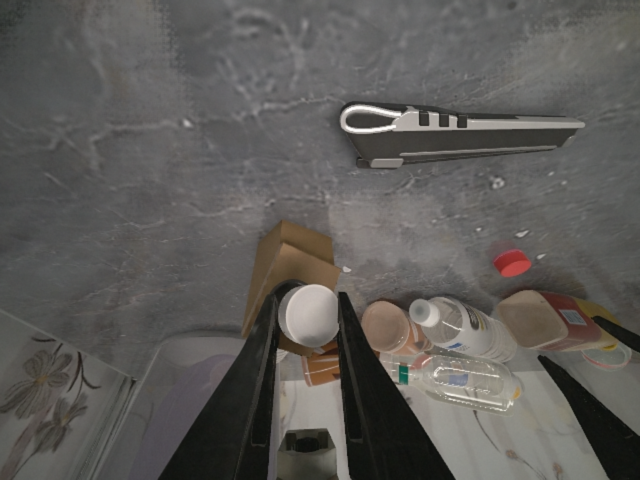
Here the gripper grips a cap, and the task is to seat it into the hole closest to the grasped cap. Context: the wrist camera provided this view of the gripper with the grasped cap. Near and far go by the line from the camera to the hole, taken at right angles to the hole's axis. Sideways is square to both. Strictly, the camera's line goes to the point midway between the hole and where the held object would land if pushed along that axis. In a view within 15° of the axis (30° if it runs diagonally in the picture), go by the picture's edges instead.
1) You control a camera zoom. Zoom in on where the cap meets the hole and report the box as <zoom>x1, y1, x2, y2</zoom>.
<zoom>230, 250, 340, 360</zoom>
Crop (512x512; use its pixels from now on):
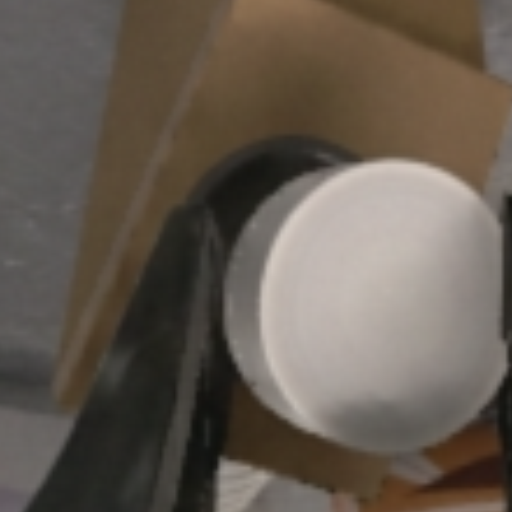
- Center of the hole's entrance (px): (290, 259)
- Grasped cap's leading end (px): (348, 295)
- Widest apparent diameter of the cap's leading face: 267 px
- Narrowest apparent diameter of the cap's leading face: 240 px
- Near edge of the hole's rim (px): (194, 212)
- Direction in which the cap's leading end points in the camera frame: [-0.37, 0.25, 0.90]

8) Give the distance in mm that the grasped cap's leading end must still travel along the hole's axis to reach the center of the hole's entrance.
Hard to tell from this far: probably 30 to 48 mm. A closer look would settle it.
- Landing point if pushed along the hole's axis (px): (276, 259)
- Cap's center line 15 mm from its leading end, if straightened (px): (389, 316)

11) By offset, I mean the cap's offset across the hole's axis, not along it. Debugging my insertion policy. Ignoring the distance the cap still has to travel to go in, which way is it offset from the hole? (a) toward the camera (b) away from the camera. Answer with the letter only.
a

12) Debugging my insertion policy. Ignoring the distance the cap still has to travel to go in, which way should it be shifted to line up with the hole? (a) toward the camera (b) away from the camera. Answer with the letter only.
b
